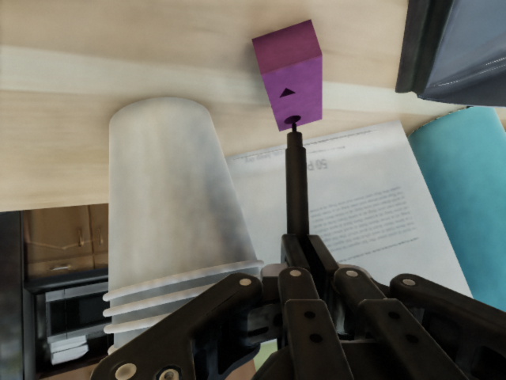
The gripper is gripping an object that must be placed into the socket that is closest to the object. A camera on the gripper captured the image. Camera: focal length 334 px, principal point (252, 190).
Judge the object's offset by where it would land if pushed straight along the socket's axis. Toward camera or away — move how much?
2.0 mm toward the camera.
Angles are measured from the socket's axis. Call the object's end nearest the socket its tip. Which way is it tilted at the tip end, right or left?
right
